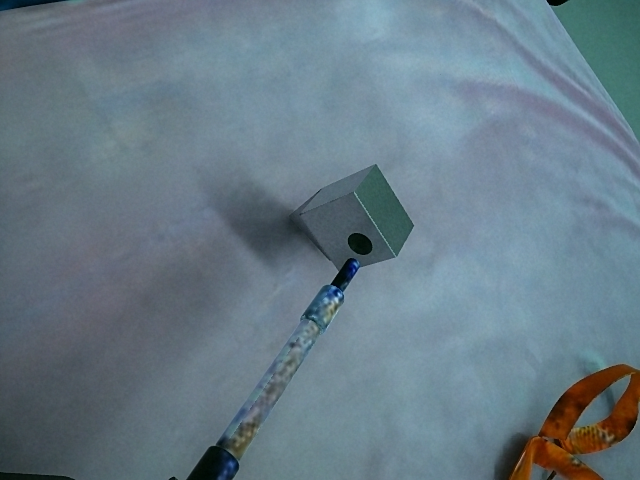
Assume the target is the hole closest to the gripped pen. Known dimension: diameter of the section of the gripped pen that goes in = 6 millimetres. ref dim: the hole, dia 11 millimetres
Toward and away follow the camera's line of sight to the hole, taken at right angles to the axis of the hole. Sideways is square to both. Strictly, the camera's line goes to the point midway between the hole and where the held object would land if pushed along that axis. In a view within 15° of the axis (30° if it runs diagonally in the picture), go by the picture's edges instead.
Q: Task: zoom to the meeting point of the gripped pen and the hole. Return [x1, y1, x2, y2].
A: [290, 200, 410, 320]
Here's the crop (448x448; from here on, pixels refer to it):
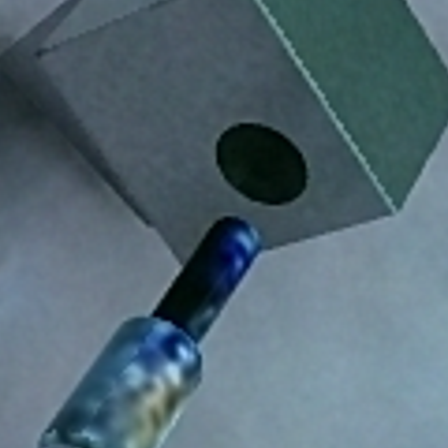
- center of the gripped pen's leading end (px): x=238, y=234
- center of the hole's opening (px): x=261, y=164
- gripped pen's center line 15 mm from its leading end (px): x=180, y=322
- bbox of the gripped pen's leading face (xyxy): [213, 212, 264, 255]
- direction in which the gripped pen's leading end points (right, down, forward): [0.45, -0.58, 0.68]
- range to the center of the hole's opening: 20.7 cm
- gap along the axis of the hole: 8 mm
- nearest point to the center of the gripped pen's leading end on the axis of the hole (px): x=233, y=205
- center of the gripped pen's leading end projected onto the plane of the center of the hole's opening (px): x=266, y=192
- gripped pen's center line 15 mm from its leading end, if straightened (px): x=182, y=320

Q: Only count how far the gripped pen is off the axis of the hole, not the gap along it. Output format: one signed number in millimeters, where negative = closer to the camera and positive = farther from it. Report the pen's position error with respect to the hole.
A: 3

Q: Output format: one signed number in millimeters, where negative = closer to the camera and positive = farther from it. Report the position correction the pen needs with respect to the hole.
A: -3

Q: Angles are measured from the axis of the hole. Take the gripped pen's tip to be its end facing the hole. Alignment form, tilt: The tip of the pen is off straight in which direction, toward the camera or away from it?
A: The tip is off straight by 2° toward the camera.
